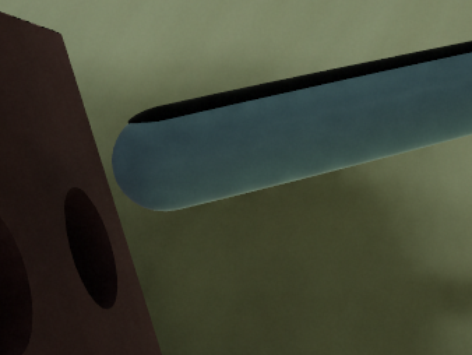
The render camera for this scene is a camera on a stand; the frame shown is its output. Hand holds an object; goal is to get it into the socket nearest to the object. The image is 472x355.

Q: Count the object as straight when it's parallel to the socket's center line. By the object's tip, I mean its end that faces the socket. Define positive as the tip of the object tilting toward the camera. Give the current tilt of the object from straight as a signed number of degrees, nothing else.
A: 6
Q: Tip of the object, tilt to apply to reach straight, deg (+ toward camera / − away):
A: -6°
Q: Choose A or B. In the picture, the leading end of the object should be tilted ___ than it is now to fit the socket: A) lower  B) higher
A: A
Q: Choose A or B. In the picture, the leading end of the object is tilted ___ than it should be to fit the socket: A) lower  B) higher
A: B
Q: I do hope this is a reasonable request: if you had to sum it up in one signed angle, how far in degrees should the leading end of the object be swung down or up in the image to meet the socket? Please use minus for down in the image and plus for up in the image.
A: -6°
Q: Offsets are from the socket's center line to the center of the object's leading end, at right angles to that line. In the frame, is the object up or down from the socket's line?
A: It's up from the line in the frame.
